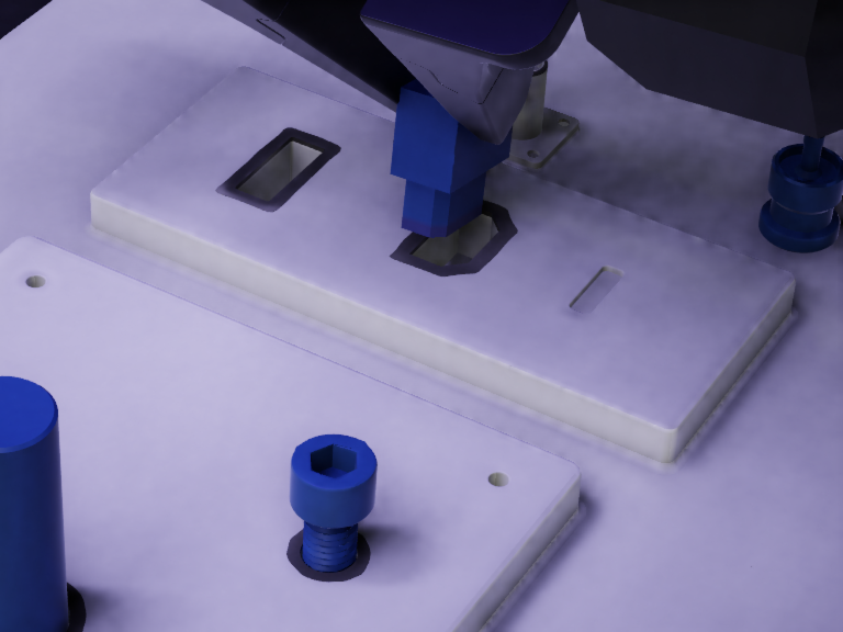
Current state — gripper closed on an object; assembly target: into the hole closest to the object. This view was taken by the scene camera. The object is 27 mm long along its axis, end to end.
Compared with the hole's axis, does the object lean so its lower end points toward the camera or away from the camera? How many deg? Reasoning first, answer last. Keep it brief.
Lower end at (444,219)
10 mm back along its center line: (449,167)
If it were straight, that would be at (447,173)
The difference has a component of 7.2 px away from the camera
At about 3.38 px/mm, that's 7.2 / 3.38 = 2.1 mm
Its top leans asin(2.1 / 10) = 12° that way, so its lower end points toward the camera
Answer: Toward, 12 degrees
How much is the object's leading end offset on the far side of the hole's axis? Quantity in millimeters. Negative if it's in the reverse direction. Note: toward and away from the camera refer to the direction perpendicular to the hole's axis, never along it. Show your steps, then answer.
Lower end at (444,219), hole at (459,236)
Gap along the axis ≈ 2.9 mm
Pushed straight in, it lands at (443,232)
Its miss has a component of 2.5 px away from the camera
Scale that way ≈ 3.44 px/mm
Offset = 2.5 / 3.44 = 0.7 mm
Answer: 0.7
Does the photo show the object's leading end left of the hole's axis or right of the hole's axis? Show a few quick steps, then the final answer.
Lower end at (444,219), hole at (459,236)
Gap along the axis ≈ 2.9 mm
Pushed straight in, it lands at (443,232)
Its miss has a component of 16.6 px left
Scale that way ≈ 5.67 px/mm
Offset = 16.6 / 5.67 = 2.9 mm
Answer: Left
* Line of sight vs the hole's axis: 53 degrees
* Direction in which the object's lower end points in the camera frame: [-0.09, 0.89, 0.45]
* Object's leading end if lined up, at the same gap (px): (460,223)
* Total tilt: 13 degrees
